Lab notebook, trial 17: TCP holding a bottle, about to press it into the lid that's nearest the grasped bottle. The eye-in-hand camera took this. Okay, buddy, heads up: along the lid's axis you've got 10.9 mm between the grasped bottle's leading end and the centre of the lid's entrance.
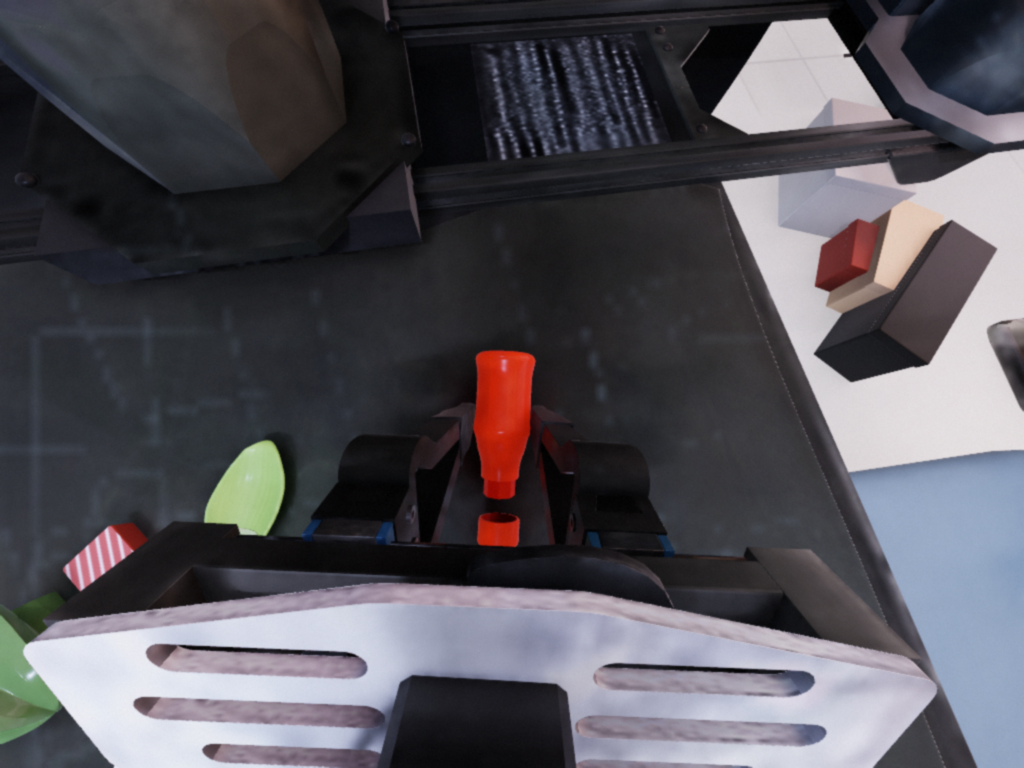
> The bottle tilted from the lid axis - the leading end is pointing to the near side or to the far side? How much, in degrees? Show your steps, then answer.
If it were straight, the bottle would be seen about 79° from end-on
It's seen about 72° from end-on
Its back end leans 79 - 72 = 7° to the near side, so its leading end points to the far side
Answer: 7° to the far side

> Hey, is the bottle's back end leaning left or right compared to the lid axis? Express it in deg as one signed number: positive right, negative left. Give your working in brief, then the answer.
Leading end at (499, 494)
50 mm back along its center line: (503, 395)
If it were straight, that would be at (504, 396)
The difference has a component of 0.8 px left
At about 1.92 px/mm, that's 0.8 / 1.92 = 0.4 mm
Its back end leans asin(0.4 / 50) = 0° that way
Answer: 0

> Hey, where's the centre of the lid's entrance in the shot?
(499, 517)

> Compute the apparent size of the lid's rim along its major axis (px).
34

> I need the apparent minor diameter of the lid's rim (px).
9

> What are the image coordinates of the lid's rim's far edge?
(499, 513)

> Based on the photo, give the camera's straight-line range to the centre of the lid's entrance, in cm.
17.3 cm

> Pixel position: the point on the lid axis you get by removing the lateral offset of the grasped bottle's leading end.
(500, 494)

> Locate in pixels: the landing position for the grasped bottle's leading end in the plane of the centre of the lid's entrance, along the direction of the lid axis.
(497, 516)
